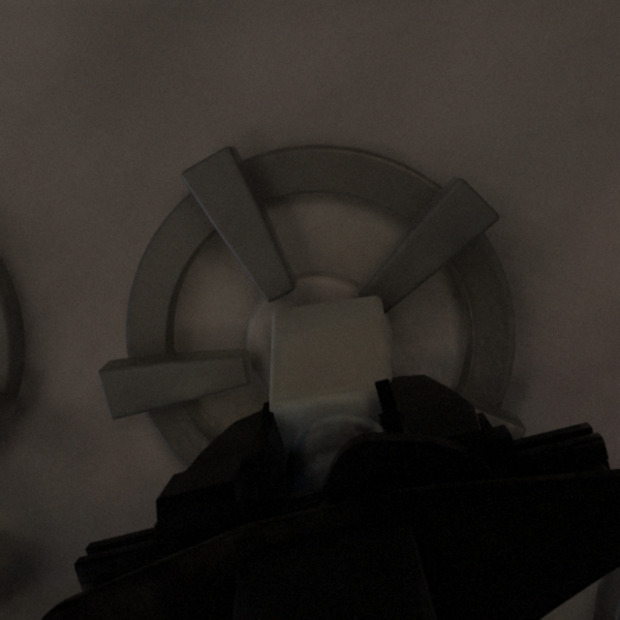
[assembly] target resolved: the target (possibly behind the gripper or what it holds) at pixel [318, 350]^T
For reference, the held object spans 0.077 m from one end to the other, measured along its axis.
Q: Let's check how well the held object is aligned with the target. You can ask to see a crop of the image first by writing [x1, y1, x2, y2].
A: [160, 240, 420, 500]
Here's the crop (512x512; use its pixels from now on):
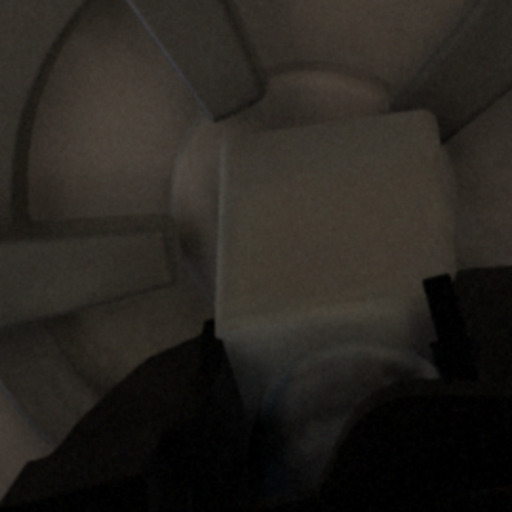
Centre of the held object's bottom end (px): [342, 219]
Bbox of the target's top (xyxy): [206, 114, 417, 317]
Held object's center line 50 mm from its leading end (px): [350, 394]
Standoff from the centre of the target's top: 12.5 mm
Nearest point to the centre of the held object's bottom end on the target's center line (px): [308, 241]
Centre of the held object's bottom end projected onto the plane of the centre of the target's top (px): [342, 197]
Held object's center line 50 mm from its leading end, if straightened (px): [338, 342]
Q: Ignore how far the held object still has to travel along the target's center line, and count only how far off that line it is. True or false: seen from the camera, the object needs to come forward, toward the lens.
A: False
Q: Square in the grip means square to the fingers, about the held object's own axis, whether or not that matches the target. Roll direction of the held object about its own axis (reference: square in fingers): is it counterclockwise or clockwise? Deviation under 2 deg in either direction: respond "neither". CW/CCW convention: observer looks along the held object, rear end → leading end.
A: Clockwise
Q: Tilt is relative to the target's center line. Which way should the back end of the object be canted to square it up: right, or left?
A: It should be canted left.
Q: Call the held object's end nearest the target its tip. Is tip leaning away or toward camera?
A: toward
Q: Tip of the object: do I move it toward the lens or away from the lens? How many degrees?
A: Away from the lens, 8°
